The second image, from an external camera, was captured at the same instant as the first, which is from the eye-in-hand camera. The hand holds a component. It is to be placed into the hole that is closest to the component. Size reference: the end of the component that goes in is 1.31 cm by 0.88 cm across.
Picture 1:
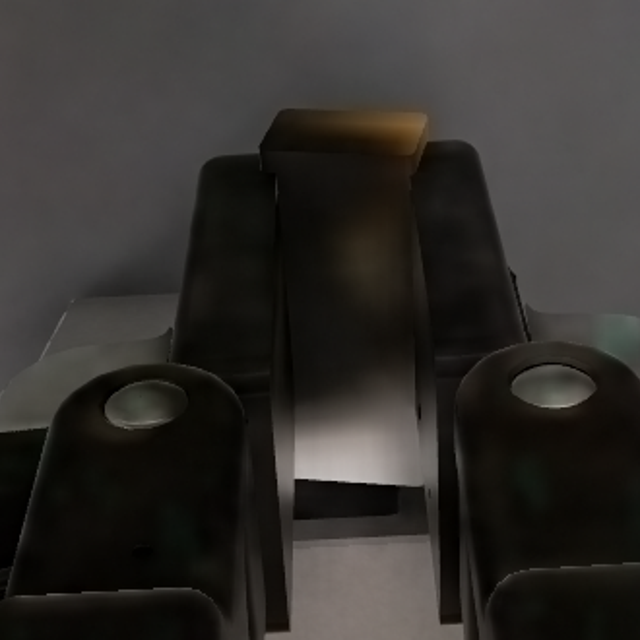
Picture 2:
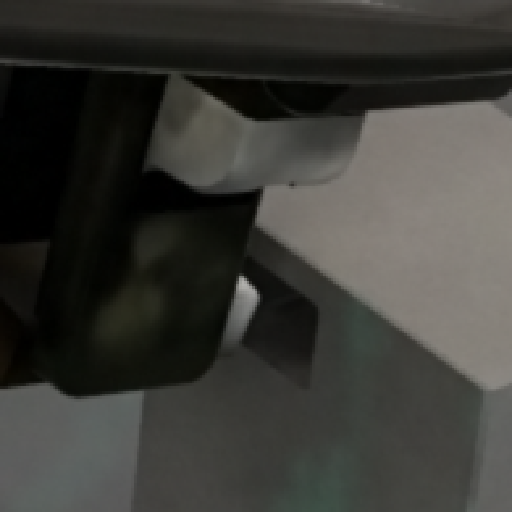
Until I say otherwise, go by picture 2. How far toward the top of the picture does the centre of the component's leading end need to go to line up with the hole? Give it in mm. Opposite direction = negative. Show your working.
Leading end at (211, 289), hole at (268, 317)
Gap along the axis ≈ 4.7 mm
Pushed straight in, it lands at (245, 278)
Its miss has a component of 44.1 px toward the top of the picture
Scale that way ≈ 9.37 px/mm
Offset = 44.1 / 9.37 = 4.7 mm
Answer: -4.7

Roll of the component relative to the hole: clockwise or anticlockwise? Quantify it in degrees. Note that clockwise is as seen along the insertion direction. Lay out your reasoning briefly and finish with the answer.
Across its leading end, its midline runs from (197, 321) to (225, 257)
Matched to the hole, that would run from (201, 325) to (221, 253)
So it's rolled about 10° clockwise
Answer: clockwise, 10°

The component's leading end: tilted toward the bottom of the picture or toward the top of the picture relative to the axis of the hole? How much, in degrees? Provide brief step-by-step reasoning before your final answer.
Leading end at (211, 289)
20 mm back along its center line: (65, 308)
If it were straight, that would be at (60, 341)
The difference has a component of 29.7 px toward the top of the picture
At about 9.69 px/mm, that's 29.7 / 9.69 = 3.1 mm
Its rear end leans asin(3.1 / 20) = 9° that way, so its leading end points toward the bottom of the picture
Answer: down, 9°

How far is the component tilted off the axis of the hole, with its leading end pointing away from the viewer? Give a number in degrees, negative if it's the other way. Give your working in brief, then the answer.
If it were straight, the component would be seen about 55° from end-on
It's seen about 49° from end-on
Its rear end leans 55 - 49 = 6° toward the viewer, so its leading end points away from the viewer
Answer: +6

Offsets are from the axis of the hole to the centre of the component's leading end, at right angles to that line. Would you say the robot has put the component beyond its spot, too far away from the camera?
Yes
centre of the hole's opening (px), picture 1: (317, 492)
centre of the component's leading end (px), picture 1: (361, 453)
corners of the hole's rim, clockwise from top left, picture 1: (239, 471), (398, 464), (401, 515), (230, 523)
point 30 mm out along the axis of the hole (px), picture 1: (299, 177)
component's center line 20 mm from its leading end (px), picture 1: (352, 256)
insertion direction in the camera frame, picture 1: [0.05, 0.99, 0.16]
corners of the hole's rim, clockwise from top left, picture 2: (228, 240), (319, 307), (308, 393), (218, 326)
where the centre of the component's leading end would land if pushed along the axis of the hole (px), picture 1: (363, 502)
